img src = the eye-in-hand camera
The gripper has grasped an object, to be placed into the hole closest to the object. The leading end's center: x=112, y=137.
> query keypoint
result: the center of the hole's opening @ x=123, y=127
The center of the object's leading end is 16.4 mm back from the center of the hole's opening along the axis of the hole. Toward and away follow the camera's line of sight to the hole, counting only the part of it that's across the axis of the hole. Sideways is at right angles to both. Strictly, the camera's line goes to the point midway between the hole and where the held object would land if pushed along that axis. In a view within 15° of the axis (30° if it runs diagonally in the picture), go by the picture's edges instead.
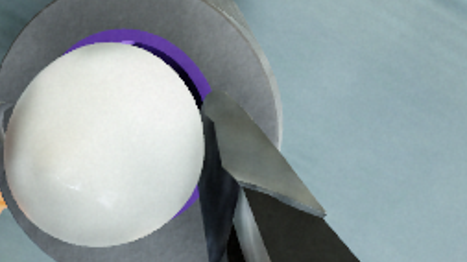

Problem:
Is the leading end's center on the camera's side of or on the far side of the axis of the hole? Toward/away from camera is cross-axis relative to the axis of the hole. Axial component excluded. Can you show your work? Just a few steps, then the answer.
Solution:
Leading end at x=112, y=137, hole at x=123, y=127
Gap along the axis ≈ 16.4 mm
Pushed straight in, it lands at x=133, y=128
Its miss has a component of 8.5 px towards the camera
Scale that way ≈ 4.12 px/mm
Offset = 8.5 / 4.12 = 2.1 mm
Final answer: camera's side

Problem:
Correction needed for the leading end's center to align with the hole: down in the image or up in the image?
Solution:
up

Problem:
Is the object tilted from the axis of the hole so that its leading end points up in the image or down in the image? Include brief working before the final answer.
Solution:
Leading end at x=112, y=137
30 mm back along its center line: x=59, y=168
If it were straight, that would be at x=58, y=158
The difference has a component of 9.5 px down in the image
At about 6.36 px/mm, that's 9.5 / 6.36 = 1.5 mm
Its tail end leans asin(1.5 / 30) = 3° that way, so its leading end points up in the image
Final answer: up
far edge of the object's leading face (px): x=30, y=168
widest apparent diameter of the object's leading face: 193 px
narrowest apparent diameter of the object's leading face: 177 px
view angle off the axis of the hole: 17°
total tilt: 3°
